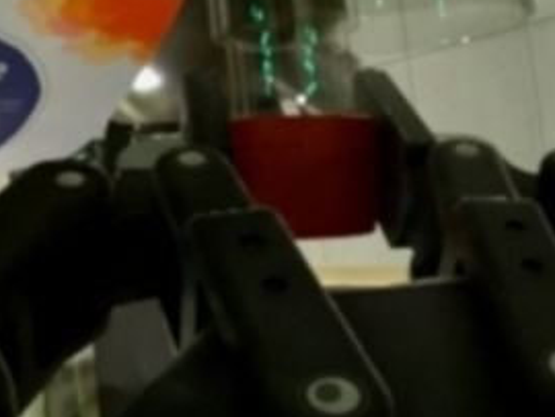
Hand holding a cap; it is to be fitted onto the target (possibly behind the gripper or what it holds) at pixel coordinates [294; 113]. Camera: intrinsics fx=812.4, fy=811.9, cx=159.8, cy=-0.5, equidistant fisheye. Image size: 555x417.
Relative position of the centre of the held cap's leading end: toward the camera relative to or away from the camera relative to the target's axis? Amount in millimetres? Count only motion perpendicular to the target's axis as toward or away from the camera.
Can't tell exactly from this view: probably between 26.0 mm toward and 6.0 mm toward. I'd look again from closer, or from another side.

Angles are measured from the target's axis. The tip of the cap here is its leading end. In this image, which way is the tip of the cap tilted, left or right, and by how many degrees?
Right, 4 degrees

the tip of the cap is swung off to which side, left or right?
right

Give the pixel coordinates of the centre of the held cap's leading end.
[294, 121]

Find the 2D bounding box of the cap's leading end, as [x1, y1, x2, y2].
[214, 113, 374, 128]

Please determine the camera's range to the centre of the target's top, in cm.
17.1 cm

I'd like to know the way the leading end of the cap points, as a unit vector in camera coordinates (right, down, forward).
[0.00, -0.97, 0.23]

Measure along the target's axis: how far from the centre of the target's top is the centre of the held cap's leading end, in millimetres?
2.6 mm

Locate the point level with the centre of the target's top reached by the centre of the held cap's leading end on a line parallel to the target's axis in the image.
[293, 108]
